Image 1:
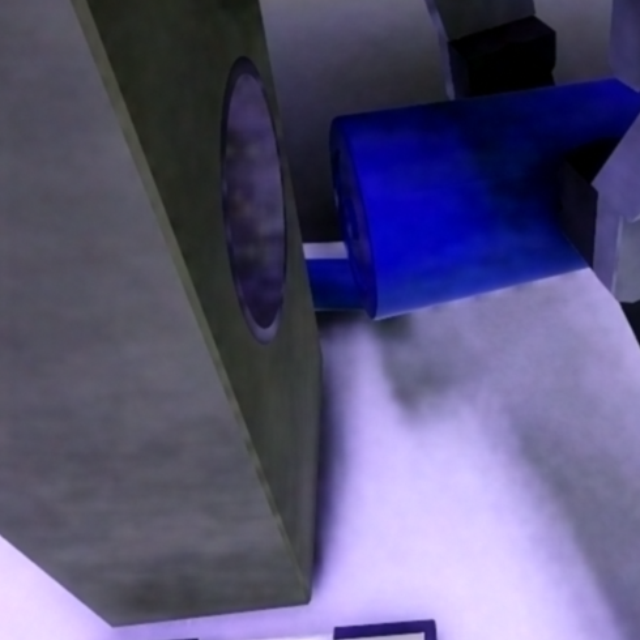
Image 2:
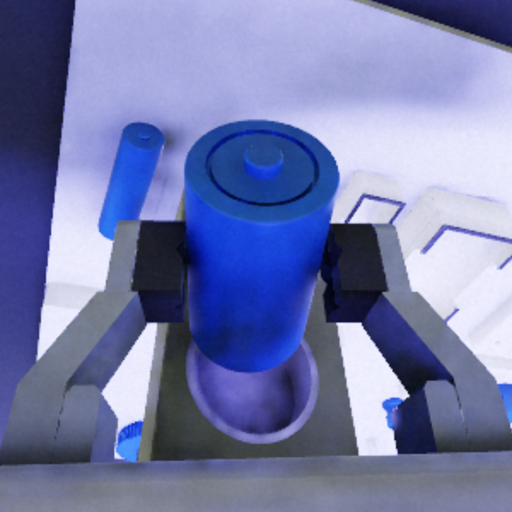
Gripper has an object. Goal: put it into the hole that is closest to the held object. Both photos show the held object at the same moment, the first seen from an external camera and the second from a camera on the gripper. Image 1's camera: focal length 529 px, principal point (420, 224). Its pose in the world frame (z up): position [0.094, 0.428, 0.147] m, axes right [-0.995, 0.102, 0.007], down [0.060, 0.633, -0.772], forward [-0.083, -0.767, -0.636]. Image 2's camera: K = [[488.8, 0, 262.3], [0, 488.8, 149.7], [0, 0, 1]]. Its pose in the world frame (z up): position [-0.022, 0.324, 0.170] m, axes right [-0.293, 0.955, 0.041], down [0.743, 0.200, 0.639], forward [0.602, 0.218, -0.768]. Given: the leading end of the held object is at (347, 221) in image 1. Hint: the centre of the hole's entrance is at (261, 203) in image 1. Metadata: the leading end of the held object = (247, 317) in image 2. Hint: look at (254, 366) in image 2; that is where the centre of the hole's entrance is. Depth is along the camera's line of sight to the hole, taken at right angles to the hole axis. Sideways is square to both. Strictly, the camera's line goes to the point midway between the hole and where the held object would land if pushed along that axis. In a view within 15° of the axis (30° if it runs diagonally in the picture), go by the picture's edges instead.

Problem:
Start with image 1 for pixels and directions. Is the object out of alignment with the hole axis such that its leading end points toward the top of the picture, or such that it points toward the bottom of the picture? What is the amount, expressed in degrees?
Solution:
down, 7°

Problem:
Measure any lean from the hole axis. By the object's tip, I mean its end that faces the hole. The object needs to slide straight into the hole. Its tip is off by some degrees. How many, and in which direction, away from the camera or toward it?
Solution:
10 degrees, toward the camera.

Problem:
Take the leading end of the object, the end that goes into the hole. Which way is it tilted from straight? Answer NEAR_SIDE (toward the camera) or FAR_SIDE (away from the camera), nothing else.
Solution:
NEAR_SIDE

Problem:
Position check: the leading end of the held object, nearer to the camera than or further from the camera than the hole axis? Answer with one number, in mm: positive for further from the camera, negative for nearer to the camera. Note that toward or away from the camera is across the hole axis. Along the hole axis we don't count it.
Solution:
9.2

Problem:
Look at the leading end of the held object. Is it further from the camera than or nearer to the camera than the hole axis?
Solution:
further

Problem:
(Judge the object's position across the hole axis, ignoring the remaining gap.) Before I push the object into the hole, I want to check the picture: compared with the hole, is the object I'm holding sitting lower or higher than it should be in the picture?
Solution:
lower

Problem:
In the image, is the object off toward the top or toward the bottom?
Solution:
Bottom

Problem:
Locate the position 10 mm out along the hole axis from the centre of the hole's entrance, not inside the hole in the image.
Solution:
(331, 199)

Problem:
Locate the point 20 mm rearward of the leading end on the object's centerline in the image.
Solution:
(461, 199)

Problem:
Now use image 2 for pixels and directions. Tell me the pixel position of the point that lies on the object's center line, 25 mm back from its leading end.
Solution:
(253, 262)

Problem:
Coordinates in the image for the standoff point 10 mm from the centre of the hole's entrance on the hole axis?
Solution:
(264, 349)

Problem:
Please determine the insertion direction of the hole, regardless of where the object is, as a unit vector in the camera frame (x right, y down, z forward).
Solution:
[-0.29, 0.74, 0.60]

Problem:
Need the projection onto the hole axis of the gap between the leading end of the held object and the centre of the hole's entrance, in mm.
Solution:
11.6 mm

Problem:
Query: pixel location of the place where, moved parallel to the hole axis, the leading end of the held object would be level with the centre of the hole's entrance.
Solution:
(237, 337)

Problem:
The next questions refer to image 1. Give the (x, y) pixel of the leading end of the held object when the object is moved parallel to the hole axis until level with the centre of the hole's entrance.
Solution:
(275, 225)

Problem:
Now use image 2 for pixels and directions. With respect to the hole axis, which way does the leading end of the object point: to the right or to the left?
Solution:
right

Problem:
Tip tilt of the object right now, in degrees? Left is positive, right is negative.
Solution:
-11°
